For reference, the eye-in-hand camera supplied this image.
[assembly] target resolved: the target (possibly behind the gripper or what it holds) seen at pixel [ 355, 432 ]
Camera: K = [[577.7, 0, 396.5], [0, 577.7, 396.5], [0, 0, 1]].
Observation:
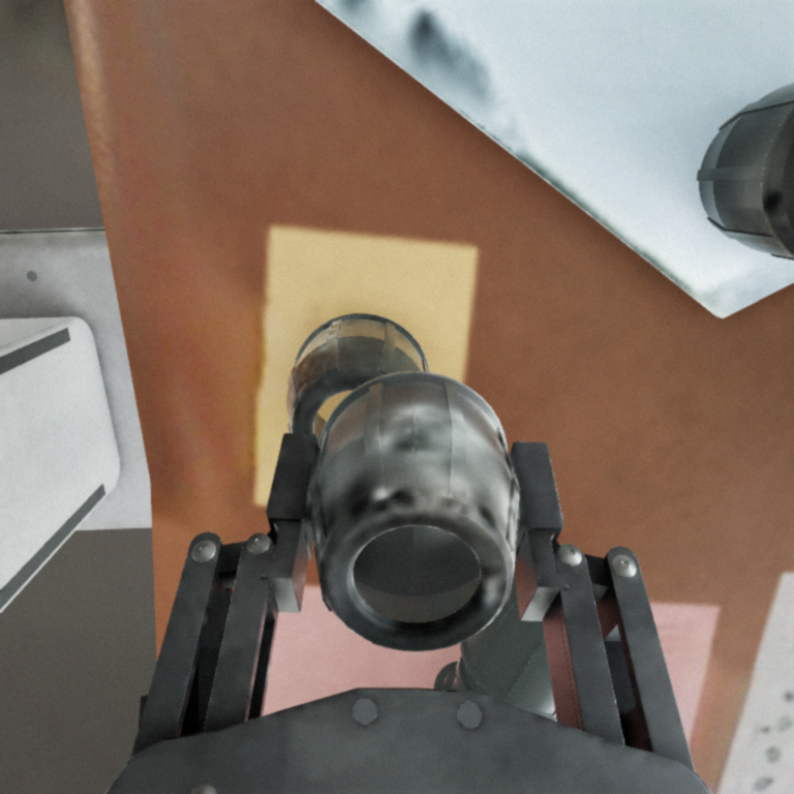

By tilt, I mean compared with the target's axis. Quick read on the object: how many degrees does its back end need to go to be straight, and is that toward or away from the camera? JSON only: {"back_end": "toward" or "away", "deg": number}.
{"back_end": "toward", "deg": 3}
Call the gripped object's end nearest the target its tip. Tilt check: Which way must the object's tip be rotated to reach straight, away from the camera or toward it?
The tip must be rotated 3° away from the camera.
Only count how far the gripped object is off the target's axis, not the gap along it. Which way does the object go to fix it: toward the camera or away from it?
Toward the camera, 1.3 mm.
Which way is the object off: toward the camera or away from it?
Away from the camera, 1.3 mm.
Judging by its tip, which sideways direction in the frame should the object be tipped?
Left
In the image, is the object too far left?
No
